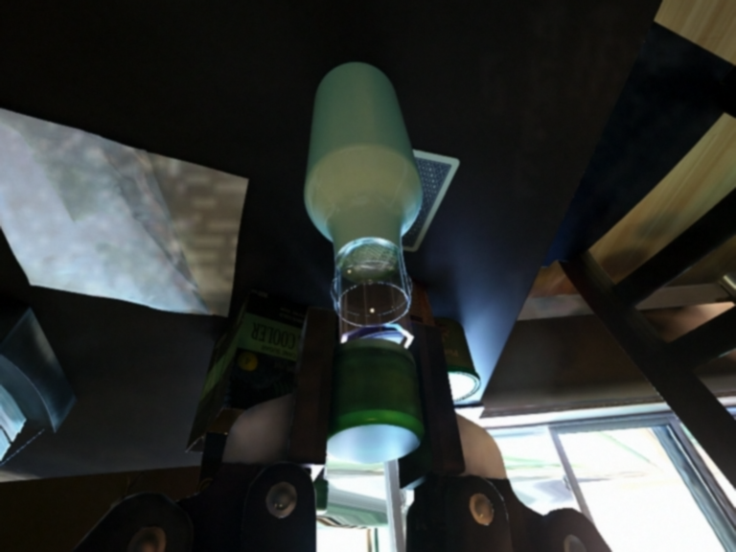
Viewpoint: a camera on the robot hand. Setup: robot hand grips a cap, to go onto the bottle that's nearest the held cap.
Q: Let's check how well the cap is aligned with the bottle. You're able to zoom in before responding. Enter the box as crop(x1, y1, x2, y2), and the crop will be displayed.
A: crop(250, 240, 470, 460)
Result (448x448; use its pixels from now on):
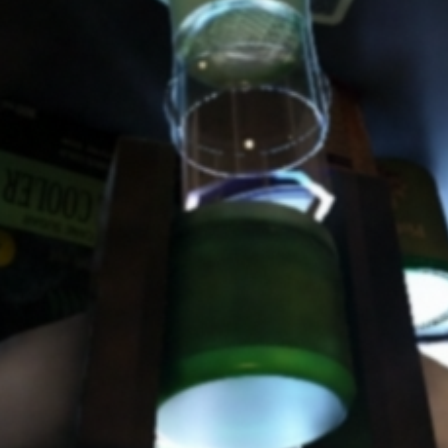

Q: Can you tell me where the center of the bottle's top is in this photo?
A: (257, 211)

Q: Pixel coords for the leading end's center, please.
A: (238, 258)

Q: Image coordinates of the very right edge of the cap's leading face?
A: (335, 250)

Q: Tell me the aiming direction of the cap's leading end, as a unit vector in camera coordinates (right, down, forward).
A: [-0.05, -0.66, 0.74]

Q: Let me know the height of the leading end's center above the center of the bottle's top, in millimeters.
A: 6

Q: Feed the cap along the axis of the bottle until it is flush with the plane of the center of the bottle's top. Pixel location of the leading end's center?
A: (236, 221)

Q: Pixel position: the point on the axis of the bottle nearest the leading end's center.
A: (260, 248)

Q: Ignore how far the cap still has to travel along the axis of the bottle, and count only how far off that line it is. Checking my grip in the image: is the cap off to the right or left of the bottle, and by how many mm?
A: Left, 3 mm

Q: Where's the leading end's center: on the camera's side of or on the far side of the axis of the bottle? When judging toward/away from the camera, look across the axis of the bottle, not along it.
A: Far side

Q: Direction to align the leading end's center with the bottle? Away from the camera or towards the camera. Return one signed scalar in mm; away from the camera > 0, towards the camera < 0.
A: -2

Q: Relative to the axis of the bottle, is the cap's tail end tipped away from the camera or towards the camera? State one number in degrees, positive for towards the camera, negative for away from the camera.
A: 6
